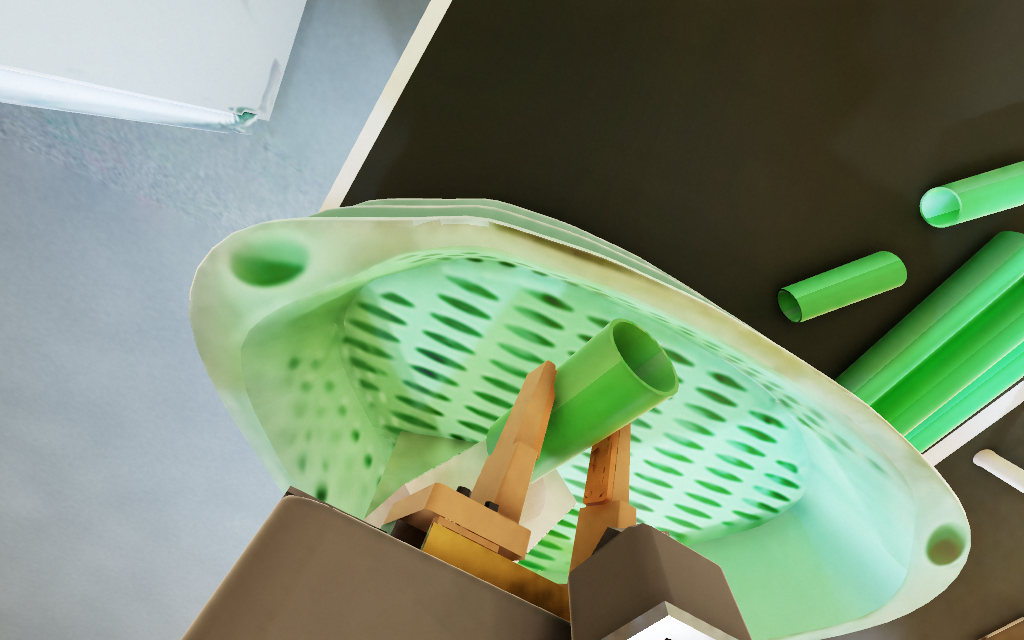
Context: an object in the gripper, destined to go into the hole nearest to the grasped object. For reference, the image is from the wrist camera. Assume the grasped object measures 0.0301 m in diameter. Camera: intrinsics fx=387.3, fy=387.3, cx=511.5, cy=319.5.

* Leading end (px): (515, 450)
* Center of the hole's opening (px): (517, 484)
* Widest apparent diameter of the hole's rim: 77 px
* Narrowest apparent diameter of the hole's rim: 56 px
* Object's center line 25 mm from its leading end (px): (550, 424)
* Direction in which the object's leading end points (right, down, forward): [-0.55, 0.60, 0.58]
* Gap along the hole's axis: 15.2 mm
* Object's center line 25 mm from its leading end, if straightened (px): (550, 425)
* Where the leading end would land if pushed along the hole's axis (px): (497, 462)
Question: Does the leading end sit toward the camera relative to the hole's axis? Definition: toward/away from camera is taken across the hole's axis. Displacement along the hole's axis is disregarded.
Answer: Yes
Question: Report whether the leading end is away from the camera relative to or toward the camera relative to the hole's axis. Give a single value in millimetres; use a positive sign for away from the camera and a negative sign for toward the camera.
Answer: -3.8
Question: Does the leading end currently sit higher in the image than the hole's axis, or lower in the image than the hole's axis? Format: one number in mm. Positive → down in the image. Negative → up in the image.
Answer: -12.5
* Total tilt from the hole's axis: 1°
